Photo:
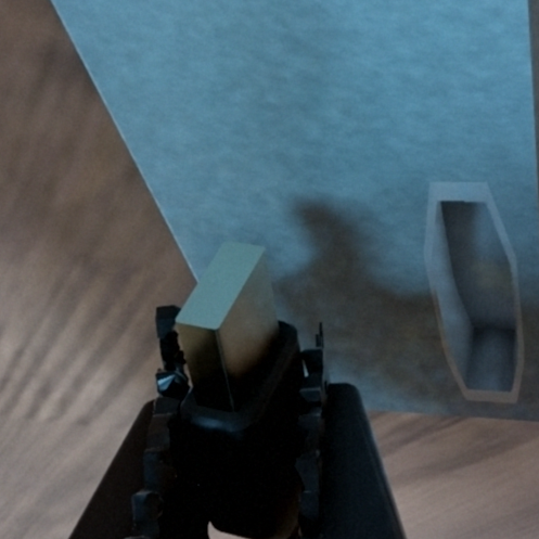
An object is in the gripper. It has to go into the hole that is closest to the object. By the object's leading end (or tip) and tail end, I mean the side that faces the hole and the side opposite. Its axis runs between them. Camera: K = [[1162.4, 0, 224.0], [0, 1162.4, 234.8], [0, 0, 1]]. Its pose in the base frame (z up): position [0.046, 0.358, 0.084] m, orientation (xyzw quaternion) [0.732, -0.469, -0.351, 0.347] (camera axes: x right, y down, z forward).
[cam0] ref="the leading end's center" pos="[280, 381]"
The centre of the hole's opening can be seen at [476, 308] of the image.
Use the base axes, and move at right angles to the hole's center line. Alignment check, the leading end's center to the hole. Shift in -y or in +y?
-y

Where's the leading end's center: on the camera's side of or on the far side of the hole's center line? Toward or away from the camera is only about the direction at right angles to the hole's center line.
camera's side

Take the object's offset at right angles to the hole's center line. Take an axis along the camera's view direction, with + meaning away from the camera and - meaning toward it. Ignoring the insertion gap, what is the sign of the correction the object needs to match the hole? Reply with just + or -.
+

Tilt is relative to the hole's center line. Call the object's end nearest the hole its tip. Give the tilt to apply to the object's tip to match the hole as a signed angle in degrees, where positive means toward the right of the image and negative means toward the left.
-12°

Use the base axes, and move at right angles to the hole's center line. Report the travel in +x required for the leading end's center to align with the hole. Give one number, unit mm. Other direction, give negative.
6.2

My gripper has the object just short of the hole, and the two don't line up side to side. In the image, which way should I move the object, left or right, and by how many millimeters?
Right, 20.9 mm

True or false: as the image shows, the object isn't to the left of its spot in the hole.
False

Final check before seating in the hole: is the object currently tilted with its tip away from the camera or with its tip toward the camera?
It is tilted with its tip 15° away from the camera.

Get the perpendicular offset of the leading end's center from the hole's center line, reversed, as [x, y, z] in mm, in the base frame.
[6.2, -20.1, 0.0]

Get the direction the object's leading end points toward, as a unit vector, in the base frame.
[-0.16, -0.29, -0.94]
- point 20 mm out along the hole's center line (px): [462, 469]
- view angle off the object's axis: 53 deg
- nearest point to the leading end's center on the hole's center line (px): [467, 416]
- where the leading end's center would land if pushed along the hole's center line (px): [299, 276]
